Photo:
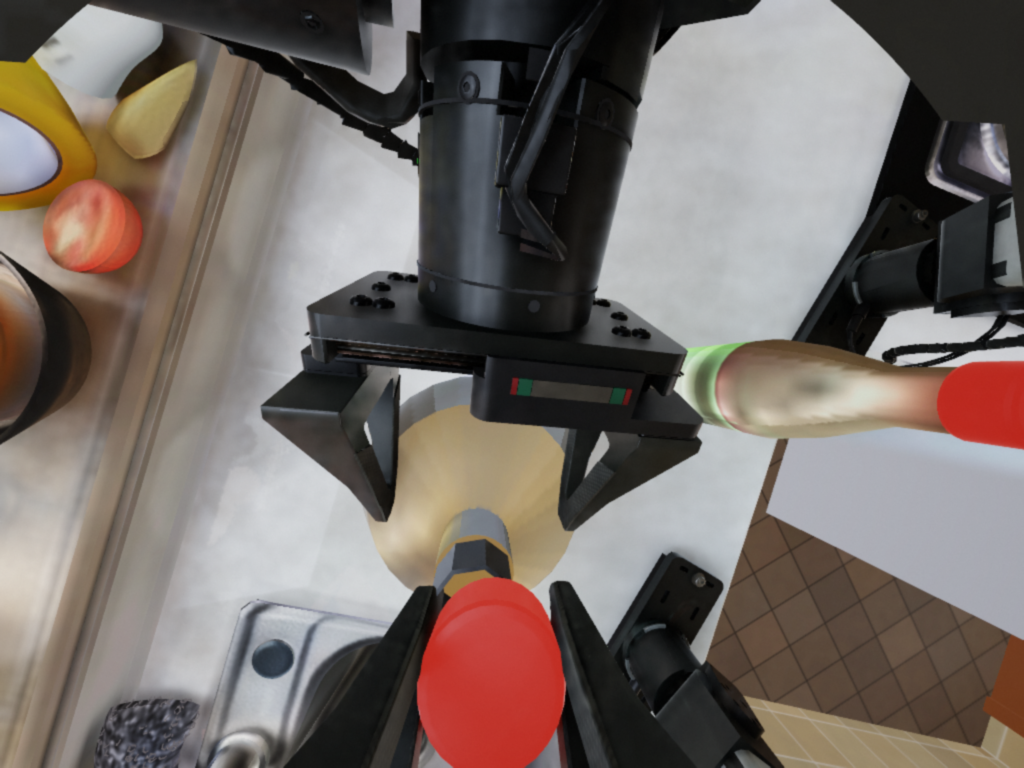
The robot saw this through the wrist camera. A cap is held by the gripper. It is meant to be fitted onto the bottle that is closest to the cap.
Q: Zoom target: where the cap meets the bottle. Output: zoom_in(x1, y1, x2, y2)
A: zoom_in(340, 508, 600, 768)
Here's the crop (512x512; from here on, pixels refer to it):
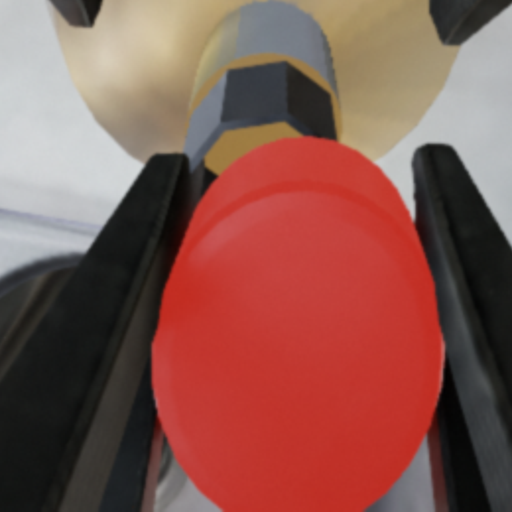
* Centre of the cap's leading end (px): (301, 262)
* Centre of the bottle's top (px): (262, 195)
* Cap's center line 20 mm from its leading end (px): (299, 356)
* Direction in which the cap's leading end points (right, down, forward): [-0.04, 0.24, 0.97]
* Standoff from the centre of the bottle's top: 12.9 mm
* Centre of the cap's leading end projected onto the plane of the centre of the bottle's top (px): (297, 195)
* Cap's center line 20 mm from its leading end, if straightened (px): (308, 413)
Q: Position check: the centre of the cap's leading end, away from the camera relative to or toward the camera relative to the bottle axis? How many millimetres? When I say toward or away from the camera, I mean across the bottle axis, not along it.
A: Away, 0.4 mm
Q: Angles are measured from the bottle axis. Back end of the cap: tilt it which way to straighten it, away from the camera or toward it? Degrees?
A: Away from the camera, 16°
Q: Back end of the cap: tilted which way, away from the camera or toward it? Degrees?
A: Toward the camera, 16°
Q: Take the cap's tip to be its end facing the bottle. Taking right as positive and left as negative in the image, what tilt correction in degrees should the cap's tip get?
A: -3°
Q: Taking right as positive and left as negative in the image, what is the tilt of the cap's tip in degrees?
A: 3°
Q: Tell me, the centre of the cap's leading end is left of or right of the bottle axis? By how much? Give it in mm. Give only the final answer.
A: Right, 5.4 mm
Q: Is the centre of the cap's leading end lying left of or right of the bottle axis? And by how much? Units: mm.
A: Right, 5.4 mm
